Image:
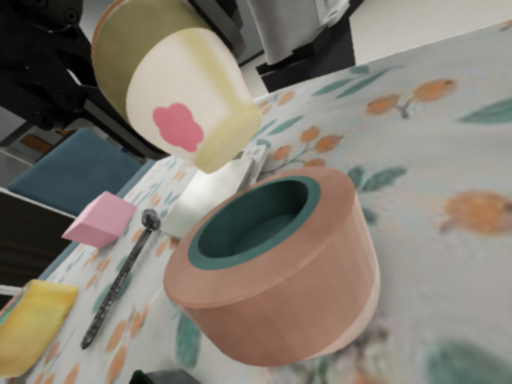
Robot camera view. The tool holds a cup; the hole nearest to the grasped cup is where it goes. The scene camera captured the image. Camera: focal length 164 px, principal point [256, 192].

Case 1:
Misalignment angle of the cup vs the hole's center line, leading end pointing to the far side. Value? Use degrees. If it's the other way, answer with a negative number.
-14
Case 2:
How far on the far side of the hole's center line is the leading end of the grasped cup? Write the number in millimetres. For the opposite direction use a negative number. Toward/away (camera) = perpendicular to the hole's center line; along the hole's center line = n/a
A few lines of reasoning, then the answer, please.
Leading end at [235, 147], hole at [250, 210]
Gap along the axis ≈ 29.7 mm
Pushed straight in, it lands at [261, 195]
Its miss has a component of 7.7 px to the far side
Scale that way ≈ 0.68 px/mm
Offset = 7.7 / 0.68 = 11.3 mm
Answer: +11.3
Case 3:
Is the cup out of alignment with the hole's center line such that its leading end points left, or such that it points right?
Right
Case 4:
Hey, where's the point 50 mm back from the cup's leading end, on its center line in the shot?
[162, 71]
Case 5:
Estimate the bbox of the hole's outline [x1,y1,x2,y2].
[197, 180, 308, 257]
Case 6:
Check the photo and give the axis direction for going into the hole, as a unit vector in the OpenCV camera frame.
[0.46, 0.84, 0.30]
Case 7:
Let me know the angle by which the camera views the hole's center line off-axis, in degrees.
68°
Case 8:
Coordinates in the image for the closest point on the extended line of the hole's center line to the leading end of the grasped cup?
[218, 156]
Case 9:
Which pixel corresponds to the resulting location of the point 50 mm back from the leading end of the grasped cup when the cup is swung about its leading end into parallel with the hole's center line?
[175, 36]
